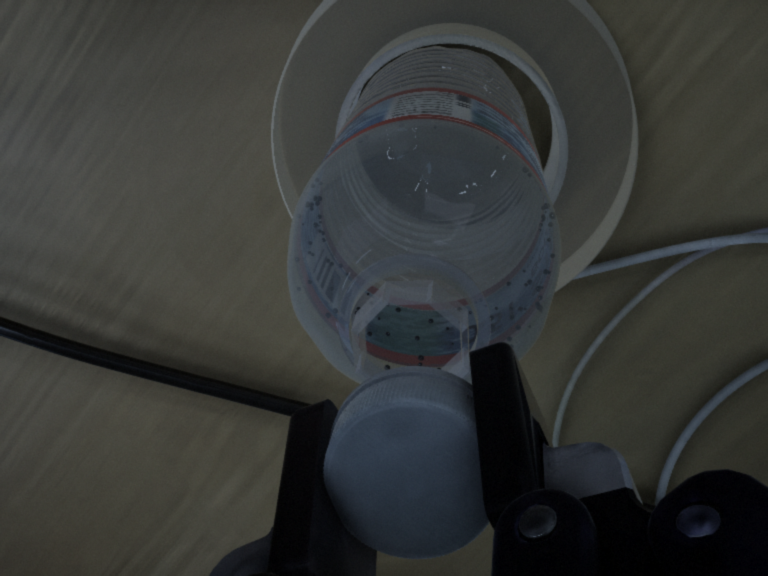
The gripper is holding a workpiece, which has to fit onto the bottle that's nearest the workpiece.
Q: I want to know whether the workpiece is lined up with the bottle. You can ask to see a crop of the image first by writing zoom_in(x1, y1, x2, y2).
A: zoom_in(250, 256, 570, 576)
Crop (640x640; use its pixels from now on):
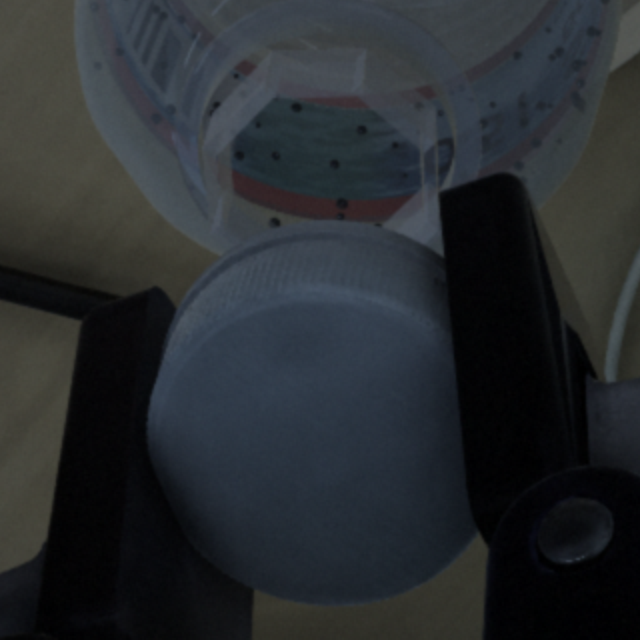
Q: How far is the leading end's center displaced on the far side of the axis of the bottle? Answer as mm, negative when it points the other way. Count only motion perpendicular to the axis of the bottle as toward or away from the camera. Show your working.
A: Leading end at (336, 382), bottle at (320, 190)
Gap along the axis ≈ 25.7 mm
Pushed straight on, it lands at (351, 234)
Its miss has a component of 40.7 px further from the camera
Scale that way ≈ 9.43 px/mm
Offset = 40.7 / 9.43 = 4.3 mm
=> 4.3
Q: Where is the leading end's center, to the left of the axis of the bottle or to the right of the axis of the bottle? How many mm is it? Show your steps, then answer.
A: Leading end at (336, 382), bottle at (320, 190)
Gap along the axis ≈ 25.7 mm
Pushed straight on, it lands at (351, 234)
Its miss has a component of 35.5 px to the right
Scale that way ≈ 10.6 px/mm
Offset = 35.5 / 10.6 = 3.3 mm
=> Right, 3.3 mm
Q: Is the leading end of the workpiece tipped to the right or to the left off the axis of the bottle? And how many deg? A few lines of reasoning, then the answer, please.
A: Leading end at (336, 382)
10 mm back along its center line: (324, 440)
If it were straight, that would be at (329, 453)
The difference has a component of 6.7 px to the left
At about 13.07 px/mm, that's 6.7 / 13.07 = 0.5 mm
Its rear end leans asin(0.5 / 10) = 3° that way, so its leading end points to the right
=> Right, 3°
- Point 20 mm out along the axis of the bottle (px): (305, 296)
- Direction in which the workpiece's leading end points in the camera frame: [0.13, -0.28, 0.95]
